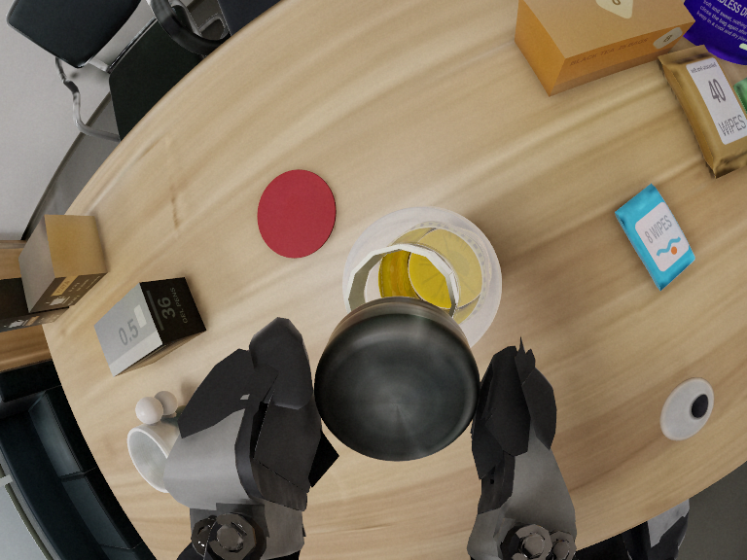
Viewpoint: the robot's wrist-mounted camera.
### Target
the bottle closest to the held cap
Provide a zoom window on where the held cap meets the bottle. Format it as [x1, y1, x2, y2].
[280, 170, 610, 500]
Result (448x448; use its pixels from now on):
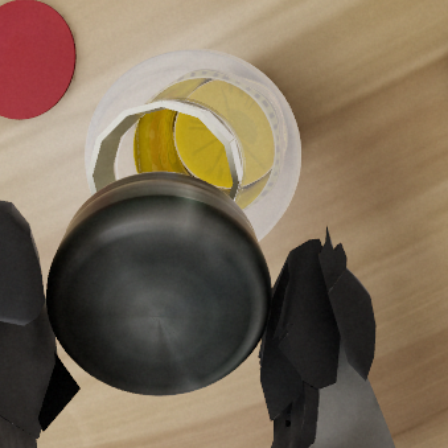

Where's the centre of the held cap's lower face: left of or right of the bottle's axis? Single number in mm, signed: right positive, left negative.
3.0

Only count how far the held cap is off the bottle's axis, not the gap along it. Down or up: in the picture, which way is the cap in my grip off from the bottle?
down

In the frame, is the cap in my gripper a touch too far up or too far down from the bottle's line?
down

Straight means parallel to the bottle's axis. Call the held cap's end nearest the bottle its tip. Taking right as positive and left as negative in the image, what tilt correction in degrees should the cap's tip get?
12°

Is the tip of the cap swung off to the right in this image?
No.

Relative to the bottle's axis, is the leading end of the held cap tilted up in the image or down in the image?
up

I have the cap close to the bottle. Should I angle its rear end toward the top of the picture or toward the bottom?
Top
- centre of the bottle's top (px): (160, 179)
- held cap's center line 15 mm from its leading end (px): (158, 302)
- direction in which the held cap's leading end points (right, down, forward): [0.07, -0.22, 0.97]
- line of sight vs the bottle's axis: 15 degrees
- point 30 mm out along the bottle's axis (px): (122, 204)

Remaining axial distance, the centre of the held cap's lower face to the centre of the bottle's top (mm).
Unclear when looking along the axis: probably 8 to 20 mm. A side view would settle it.
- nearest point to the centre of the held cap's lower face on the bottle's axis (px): (146, 188)
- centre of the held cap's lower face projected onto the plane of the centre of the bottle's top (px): (172, 249)
